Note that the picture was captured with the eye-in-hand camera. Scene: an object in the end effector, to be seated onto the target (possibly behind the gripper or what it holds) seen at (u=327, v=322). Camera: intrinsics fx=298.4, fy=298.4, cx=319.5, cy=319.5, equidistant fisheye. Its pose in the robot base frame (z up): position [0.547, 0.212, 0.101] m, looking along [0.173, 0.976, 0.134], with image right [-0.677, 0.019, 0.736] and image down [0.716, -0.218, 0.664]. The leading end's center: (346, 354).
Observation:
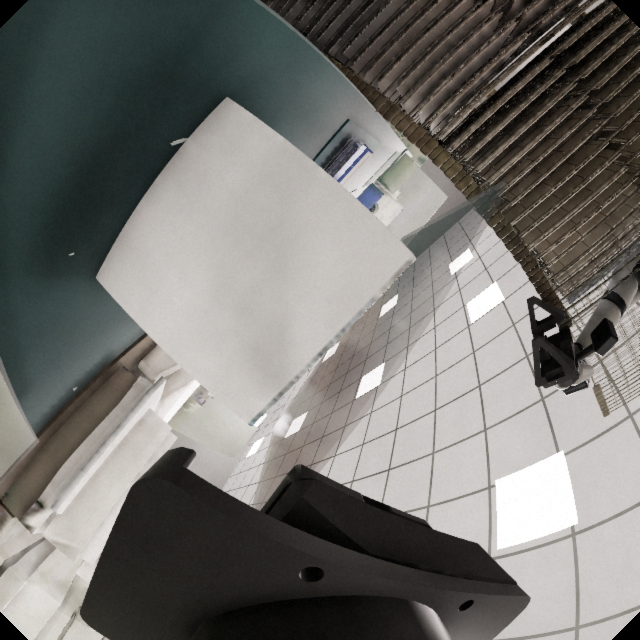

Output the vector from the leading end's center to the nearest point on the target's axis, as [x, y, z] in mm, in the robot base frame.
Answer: [-6.1, 10.3, 0.0]
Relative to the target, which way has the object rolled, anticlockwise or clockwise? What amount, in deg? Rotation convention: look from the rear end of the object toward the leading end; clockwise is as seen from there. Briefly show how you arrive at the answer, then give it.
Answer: Across its leading end, its midline runs from (261, 472) to (435, 218)
Matched to the target, that would run from (264, 463) to (442, 215)
So it's rolled about 7° clockwise
=> Clockwise, 7°
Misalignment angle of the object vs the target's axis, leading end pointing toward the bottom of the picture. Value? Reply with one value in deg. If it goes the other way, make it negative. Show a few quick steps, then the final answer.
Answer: Leading end at (346, 354)
10 mm back along its center line: (358, 362)
If it were straight, that would be at (356, 364)
The difference has a component of 2.1 px toward the top of the picture
At about 1.44 px/mm, that's 2.1 / 1.44 = 1.5 mm
Its rear end leans asin(1.5 / 10) = 9° that way, so its leading end points toward the bottom of the picture
=> 9
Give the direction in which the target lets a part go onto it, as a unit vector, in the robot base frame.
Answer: [0.00, 0.00, -1.00]
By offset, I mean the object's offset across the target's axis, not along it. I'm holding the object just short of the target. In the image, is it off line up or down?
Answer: down
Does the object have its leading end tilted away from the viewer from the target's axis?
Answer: Yes
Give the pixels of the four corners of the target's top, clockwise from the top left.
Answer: (374, 255), (418, 257), (249, 429), (281, 354)
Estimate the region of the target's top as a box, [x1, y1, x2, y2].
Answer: [249, 255, 418, 429]
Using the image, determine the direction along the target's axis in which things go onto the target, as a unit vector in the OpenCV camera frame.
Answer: [-0.74, -0.66, -0.13]
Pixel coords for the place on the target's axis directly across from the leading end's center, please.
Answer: (351, 344)
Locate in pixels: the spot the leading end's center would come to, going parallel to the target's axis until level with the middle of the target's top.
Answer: (320, 332)
